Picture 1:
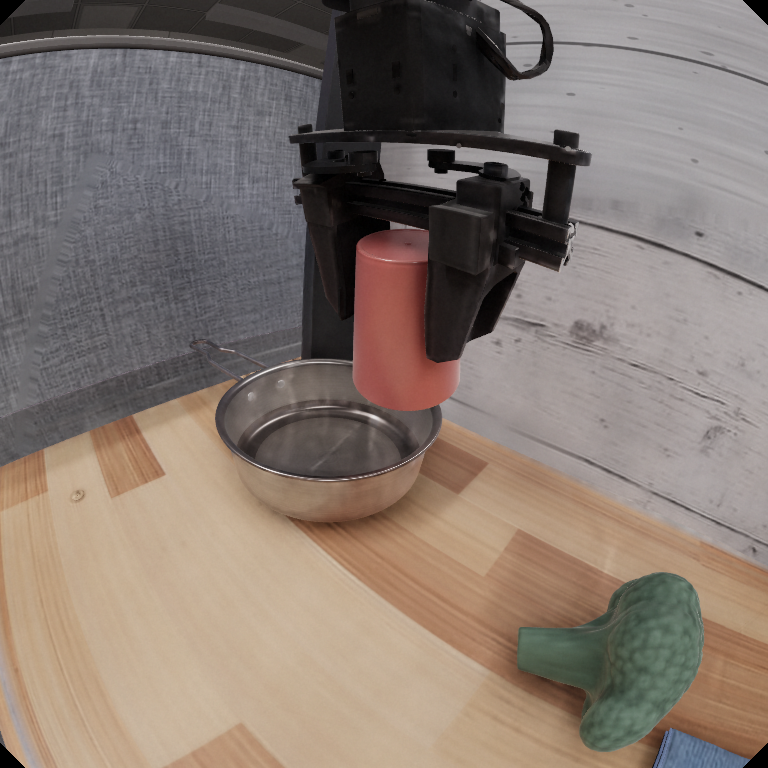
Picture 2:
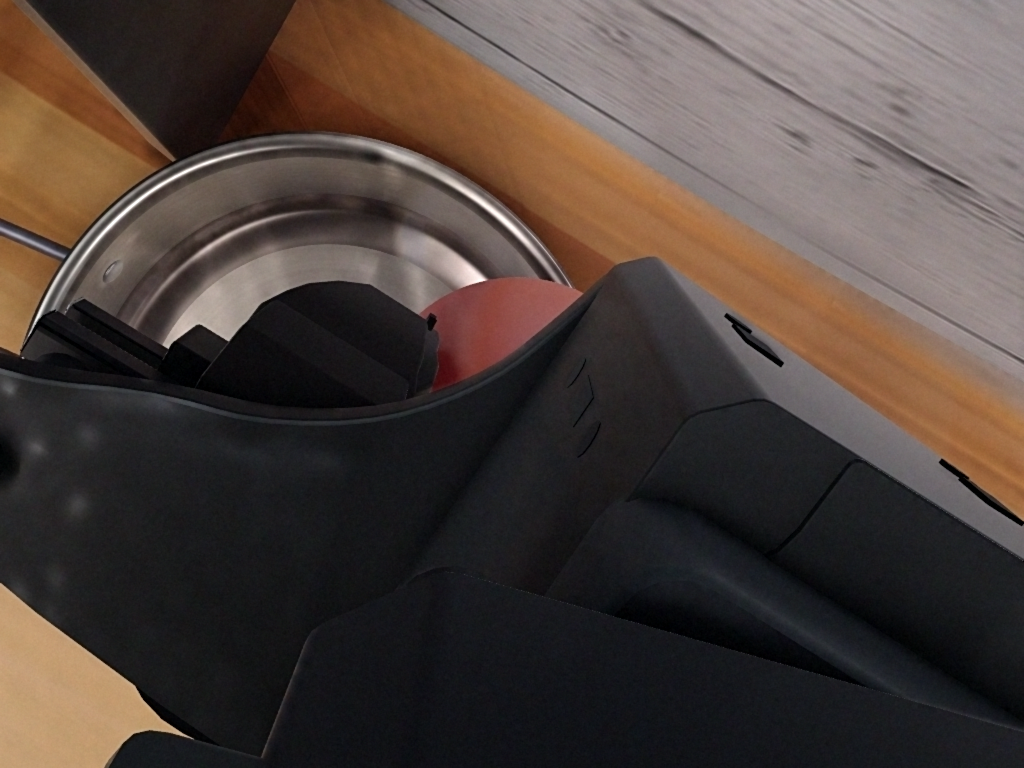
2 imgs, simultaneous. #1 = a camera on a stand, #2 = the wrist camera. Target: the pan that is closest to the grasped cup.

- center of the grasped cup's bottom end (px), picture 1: (406, 373)
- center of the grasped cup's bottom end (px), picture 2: (516, 419)
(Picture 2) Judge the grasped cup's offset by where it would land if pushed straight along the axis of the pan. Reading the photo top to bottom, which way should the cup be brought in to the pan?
Toward the bottom
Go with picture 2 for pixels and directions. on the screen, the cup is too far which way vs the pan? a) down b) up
b
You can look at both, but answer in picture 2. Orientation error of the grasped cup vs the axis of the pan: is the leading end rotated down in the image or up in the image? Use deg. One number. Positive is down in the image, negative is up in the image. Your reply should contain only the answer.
-15
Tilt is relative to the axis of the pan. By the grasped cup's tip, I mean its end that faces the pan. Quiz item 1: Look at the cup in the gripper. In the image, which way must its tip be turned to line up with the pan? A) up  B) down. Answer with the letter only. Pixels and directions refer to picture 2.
B
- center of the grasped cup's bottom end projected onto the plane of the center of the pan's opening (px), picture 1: (401, 415)
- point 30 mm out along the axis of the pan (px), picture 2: (291, 428)
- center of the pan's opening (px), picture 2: (314, 428)
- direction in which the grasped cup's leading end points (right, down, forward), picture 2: [0.00, -0.23, 0.97]
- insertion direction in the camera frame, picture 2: [-0.06, 0.03, 1.00]
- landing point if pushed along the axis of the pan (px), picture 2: (508, 420)
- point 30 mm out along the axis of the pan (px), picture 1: (329, 338)
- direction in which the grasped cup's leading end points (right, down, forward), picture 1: [0.02, 0.75, 0.66]
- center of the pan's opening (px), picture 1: (328, 405)
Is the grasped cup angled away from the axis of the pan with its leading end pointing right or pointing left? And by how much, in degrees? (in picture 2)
3° right
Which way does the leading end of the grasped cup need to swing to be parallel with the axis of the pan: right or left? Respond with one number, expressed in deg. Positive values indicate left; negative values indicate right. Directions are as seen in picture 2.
3
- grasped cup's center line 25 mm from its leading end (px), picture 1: (407, 318)
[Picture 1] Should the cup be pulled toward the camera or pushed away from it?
pushed
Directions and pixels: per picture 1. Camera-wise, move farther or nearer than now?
Farther
